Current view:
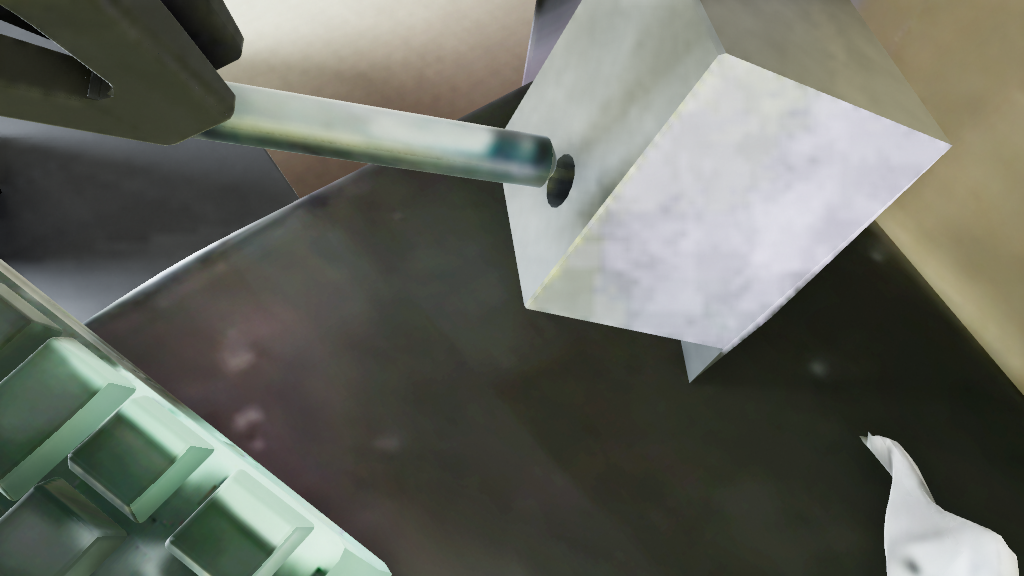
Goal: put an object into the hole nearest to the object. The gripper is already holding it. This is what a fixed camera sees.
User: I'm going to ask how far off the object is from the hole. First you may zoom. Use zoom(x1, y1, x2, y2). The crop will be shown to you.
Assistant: zoom(350, 0, 630, 280)
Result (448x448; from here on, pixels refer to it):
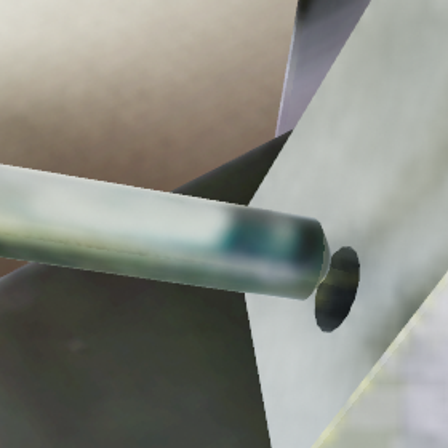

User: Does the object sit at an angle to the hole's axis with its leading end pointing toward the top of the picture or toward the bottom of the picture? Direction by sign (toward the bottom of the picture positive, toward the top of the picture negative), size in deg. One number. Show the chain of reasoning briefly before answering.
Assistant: Leading end at [323, 262]
30 mm back along its center line: [55, 219]
If it were straight, that would be at [65, 185]
The difference has a component of 35.9 px toward the bottom of the picture
At about 10.0 px/mm, that's 35.9 / 10.0 = 3.6 mm
Its rear end leans asin(3.6 / 30) = 7° that way, so its leading end points toward the top of the picture
So: -7

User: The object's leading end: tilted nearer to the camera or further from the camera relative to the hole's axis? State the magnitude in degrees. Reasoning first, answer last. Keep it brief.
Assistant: If it were straight, the object would be seen about 64° from end-on
It's seen about 67° from end-on
Its rear end leans 67 - 64 = 3° further from the camera, so its leading end points nearer to the camera
So: 3° nearer

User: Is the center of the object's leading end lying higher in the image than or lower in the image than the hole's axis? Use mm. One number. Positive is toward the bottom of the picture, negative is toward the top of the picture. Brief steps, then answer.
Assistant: Leading end at [323, 262], hole at [336, 289]
Gap along the axis ≈ 1.9 mm
Pushed straight in, it lands at [338, 266]
Its miss has a component of 22.6 px toward the top of the picture
Scale that way ≈ 9.15 px/mm
Offset = 22.6 / 9.15 = 2.5 mm
So: -2.5

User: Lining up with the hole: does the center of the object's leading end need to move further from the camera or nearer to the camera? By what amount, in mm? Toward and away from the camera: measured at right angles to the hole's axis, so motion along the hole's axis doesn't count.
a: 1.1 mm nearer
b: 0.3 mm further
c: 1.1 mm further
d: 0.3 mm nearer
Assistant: a

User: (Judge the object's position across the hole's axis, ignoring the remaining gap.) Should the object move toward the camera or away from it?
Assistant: toward
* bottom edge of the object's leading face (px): [317, 297]
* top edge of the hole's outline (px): [349, 246]
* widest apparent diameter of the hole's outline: 88 px
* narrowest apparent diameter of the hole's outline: 39 px
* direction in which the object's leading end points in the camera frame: [0.93, 0.09, 0.36]
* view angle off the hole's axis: 63°
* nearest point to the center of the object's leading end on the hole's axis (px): [321, 285]
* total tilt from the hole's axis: 7°
